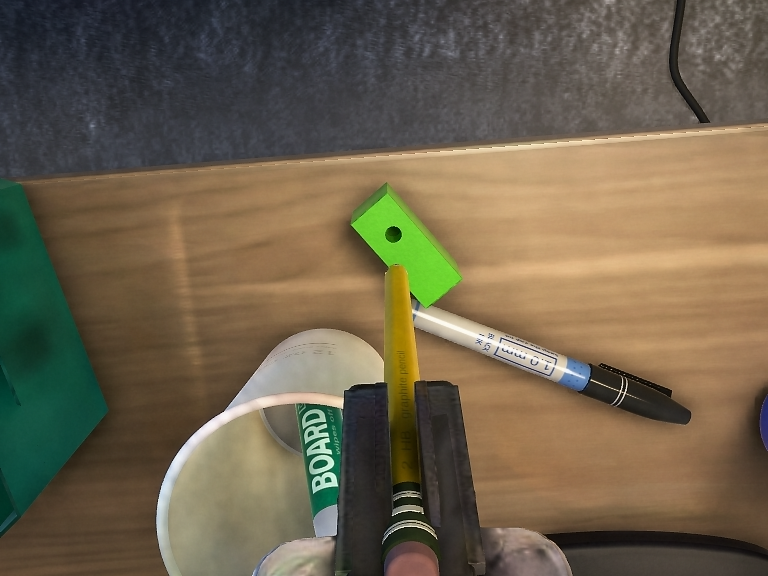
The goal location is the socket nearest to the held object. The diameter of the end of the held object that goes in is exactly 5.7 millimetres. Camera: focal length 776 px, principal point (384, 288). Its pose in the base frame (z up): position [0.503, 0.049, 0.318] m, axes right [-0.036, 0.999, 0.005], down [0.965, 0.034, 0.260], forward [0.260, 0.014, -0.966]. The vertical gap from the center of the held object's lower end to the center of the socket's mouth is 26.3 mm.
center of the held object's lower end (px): (395, 264)
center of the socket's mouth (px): (393, 234)
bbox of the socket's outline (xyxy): [385, 226, 401, 242]
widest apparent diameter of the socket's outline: 17 px
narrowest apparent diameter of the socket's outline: 16 px
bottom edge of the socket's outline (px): (393, 242)
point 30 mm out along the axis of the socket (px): (394, 251)
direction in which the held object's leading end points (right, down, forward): [0.00, -0.24, 0.97]
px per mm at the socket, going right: 2.7
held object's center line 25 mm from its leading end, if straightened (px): (397, 282)
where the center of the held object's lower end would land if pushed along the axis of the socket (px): (394, 248)
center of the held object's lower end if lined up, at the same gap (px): (394, 249)
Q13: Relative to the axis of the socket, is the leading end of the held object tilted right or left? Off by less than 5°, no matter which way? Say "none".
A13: none
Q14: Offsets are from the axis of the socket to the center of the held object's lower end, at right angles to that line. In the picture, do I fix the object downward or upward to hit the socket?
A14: Fix it upward in the picture.
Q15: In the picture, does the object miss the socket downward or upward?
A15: It misses downward in the picture.
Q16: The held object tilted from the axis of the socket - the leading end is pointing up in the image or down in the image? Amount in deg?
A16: 1° down
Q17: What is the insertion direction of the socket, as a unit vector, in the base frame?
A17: [0.00, 0.00, -1.00]
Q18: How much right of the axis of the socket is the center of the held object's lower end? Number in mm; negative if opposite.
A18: 0
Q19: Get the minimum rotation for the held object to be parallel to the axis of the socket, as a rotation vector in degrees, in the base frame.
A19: [-1, 1, 0]
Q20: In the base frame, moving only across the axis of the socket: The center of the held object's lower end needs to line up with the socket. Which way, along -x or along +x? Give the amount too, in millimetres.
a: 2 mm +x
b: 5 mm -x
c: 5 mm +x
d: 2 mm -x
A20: b
